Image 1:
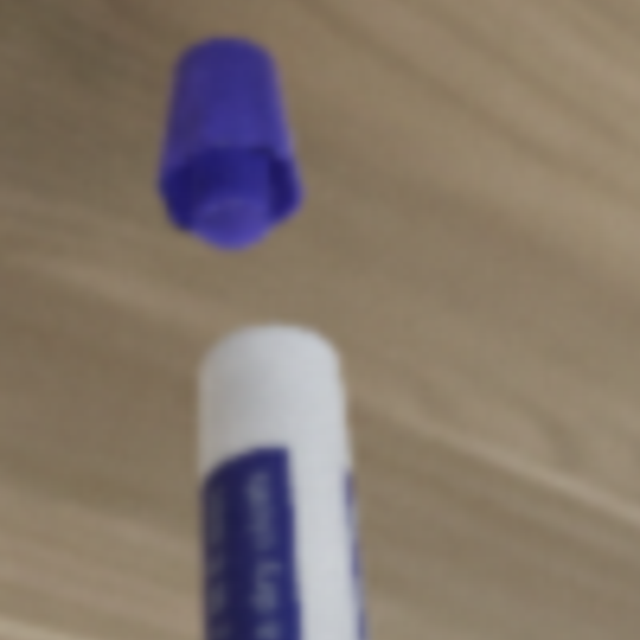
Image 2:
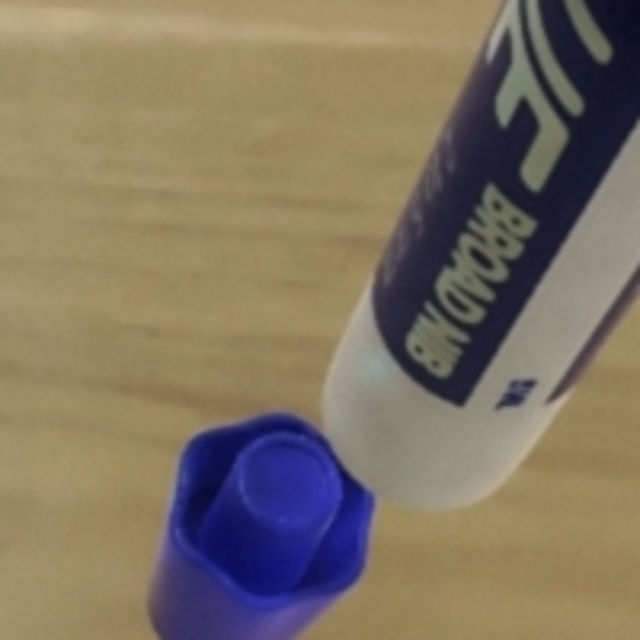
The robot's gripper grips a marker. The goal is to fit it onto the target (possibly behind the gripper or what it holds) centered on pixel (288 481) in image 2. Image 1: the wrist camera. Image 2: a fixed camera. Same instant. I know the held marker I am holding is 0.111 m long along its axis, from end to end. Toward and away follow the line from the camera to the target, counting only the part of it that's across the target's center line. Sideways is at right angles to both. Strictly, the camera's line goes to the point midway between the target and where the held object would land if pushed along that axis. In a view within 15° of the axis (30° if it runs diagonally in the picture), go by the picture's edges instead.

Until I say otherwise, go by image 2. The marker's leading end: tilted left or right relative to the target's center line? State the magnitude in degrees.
right, 1°
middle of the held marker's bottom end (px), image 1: (269, 368)
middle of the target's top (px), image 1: (233, 225)
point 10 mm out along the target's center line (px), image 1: (236, 285)
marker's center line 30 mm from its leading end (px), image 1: (282, 586)
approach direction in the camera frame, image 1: [-0.11, -0.72, 0.68]
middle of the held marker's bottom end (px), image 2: (423, 416)
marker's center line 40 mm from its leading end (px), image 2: (589, 132)
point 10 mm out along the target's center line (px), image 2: (316, 431)
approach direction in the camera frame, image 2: [-0.15, 0.29, 0.95]
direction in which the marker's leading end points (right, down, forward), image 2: [-0.14, 0.29, 0.95]
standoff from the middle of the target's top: 18.6 mm
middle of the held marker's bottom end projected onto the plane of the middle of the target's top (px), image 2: (363, 511)
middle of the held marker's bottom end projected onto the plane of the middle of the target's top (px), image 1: (262, 255)
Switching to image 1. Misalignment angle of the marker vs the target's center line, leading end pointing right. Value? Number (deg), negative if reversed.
1
